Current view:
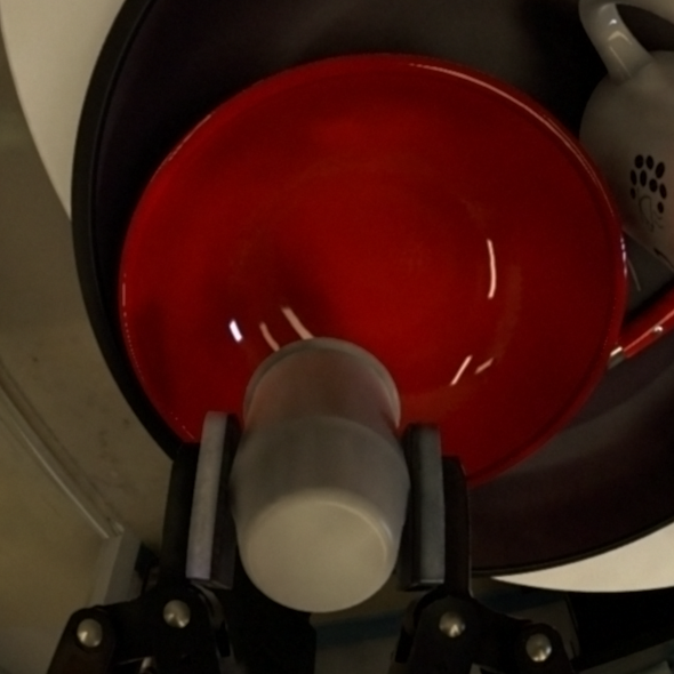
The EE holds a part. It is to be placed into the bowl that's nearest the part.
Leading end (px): x=321, y=411
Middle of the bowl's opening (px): x=381, y=335
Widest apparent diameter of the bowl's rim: 485 px
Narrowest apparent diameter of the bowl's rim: 425 px
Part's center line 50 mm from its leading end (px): x=319, y=499
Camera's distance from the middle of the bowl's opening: 15.7 cm
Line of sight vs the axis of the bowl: 31°
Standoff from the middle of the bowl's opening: 15 mm
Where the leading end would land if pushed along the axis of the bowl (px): x=322, y=382
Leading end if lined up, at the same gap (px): x=385, y=362
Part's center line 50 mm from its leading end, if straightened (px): x=319, y=549

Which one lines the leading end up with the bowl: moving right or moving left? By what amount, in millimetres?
Right, 19 mm

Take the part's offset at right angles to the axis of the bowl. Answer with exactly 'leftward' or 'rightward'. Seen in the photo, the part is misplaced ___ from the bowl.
leftward

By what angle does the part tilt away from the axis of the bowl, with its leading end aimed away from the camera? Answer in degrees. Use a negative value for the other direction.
+17

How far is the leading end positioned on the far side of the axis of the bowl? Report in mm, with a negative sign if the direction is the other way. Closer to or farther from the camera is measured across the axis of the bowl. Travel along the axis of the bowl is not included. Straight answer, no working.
+16

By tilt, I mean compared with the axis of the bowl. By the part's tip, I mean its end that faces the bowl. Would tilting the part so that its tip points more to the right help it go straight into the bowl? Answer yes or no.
yes
